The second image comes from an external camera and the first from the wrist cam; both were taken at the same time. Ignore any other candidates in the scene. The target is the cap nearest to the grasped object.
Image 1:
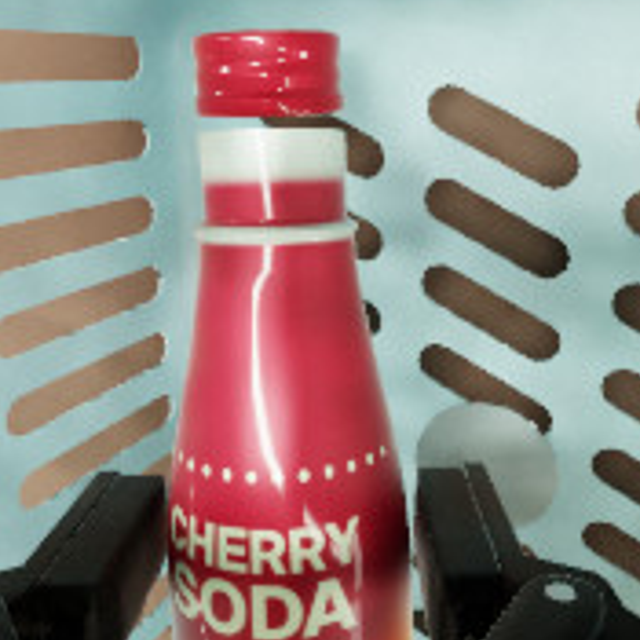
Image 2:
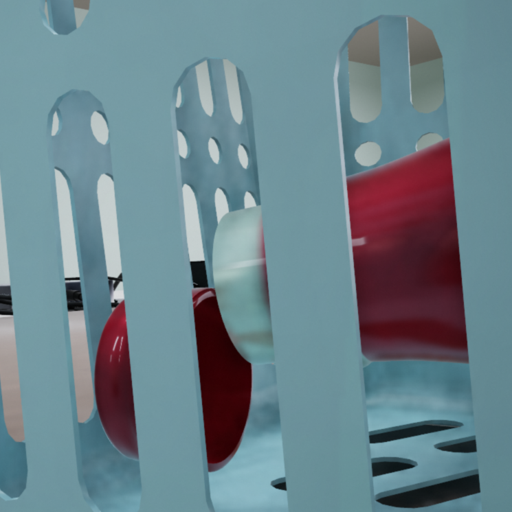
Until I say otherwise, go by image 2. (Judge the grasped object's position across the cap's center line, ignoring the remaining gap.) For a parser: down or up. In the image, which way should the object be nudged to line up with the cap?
down
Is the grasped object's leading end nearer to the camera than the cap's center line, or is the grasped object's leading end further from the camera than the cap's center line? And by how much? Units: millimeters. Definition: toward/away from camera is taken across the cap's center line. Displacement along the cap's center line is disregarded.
6.8 mm further
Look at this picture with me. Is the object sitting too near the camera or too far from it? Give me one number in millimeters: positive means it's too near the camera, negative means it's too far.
-6.8 mm
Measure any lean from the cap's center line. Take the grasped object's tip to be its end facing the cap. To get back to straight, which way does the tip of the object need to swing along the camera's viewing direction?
Away from the camera
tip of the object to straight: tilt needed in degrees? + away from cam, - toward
+2°
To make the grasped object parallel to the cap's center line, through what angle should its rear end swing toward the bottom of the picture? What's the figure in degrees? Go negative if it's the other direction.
+7
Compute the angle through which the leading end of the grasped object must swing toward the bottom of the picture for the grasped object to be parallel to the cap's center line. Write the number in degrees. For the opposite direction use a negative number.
-7
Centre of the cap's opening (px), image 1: [271, 113]
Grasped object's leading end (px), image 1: [272, 133]
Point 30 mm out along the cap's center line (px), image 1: [278, 247]
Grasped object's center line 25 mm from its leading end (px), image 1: [278, 259]
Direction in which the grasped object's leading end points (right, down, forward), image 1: [-0.02, -0.98, -0.20]
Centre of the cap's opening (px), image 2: [216, 378]
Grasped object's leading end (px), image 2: [247, 287]
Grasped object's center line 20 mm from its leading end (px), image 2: [355, 269]
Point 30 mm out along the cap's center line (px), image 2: [391, 387]
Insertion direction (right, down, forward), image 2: [-0.80, 0.07, 0.59]
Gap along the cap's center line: 3.1 mm
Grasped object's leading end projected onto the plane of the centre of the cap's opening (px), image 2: [232, 287]
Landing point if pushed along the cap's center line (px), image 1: [271, 117]
